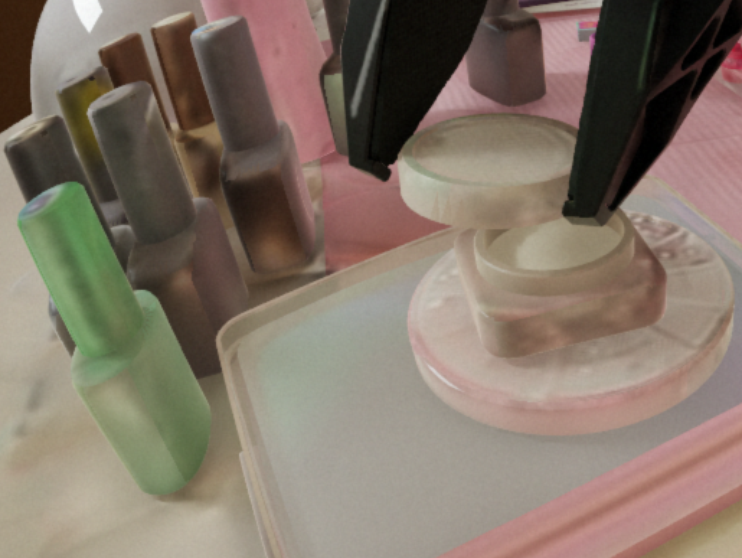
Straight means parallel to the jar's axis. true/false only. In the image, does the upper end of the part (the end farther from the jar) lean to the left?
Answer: false
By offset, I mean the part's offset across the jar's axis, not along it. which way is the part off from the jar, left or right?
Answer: left
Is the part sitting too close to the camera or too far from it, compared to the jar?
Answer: Too far
